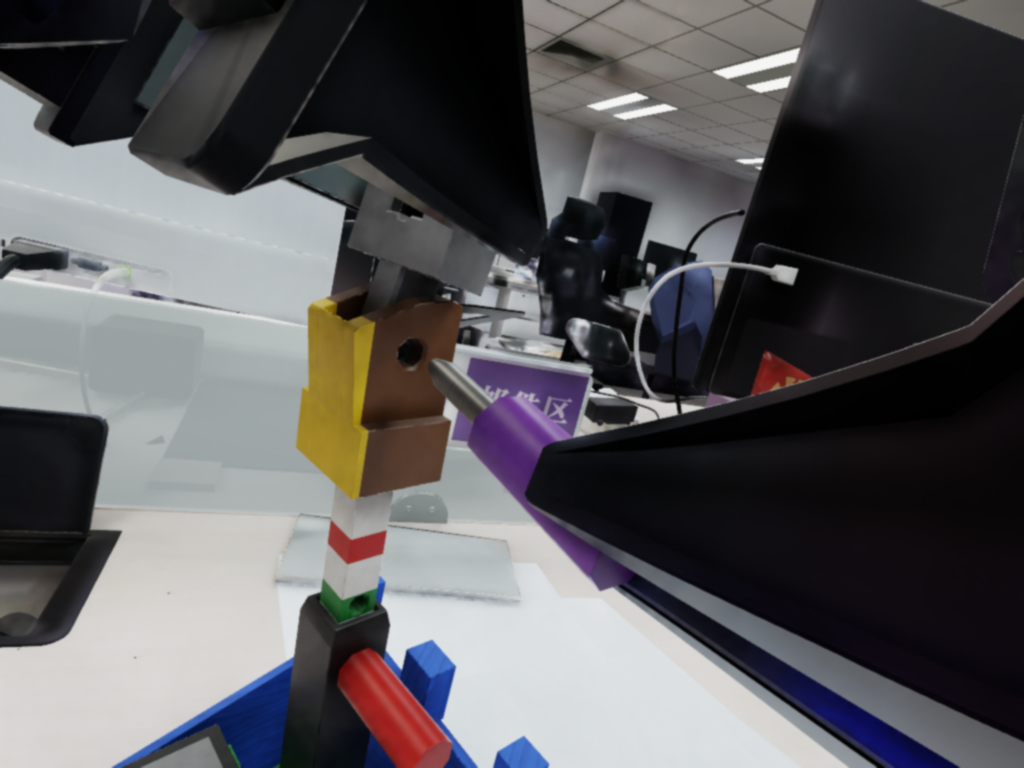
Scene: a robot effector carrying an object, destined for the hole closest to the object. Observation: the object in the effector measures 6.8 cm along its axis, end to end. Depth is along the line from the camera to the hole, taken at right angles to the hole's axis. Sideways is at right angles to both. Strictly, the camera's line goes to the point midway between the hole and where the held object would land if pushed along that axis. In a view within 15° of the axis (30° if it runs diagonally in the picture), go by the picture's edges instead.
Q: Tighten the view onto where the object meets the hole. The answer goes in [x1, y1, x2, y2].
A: [360, 290, 530, 460]
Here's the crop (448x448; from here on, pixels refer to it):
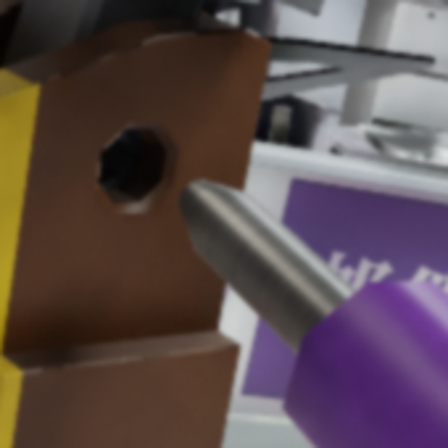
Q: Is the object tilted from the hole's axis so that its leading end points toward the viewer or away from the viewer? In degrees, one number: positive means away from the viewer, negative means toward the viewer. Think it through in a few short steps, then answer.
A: If it were straight, the object would be seen about 42° from end-on
It's seen about 38° from end-on
Its rear end leans 42 - 38 = 4° toward the viewer, so its leading end points away from the viewer
Final answer: 4
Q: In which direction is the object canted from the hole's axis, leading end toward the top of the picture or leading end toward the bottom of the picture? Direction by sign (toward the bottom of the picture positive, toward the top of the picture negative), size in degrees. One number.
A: -10
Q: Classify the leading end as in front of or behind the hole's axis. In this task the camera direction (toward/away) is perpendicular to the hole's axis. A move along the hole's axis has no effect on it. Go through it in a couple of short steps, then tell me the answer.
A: Leading end at (195, 197), hole at (137, 168)
Gap along the axis ≈ 10.1 mm
Pushed straight in, it lands at (133, 164)
Its miss has a component of 5.5 px toward the viewer
Scale that way ≈ 8.23 px/mm
Offset = 5.5 / 8.23 = 0.7 mm
Final answer: In front
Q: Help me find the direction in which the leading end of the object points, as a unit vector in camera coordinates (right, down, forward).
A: [-0.55, -0.46, 0.70]
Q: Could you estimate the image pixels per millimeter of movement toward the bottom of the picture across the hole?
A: 10.4
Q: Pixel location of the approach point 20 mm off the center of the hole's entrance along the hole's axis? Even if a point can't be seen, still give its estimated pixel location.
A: (267, 237)
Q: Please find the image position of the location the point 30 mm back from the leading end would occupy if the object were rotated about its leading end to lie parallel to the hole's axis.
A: (423, 318)
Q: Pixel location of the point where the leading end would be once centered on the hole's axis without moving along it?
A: (199, 201)
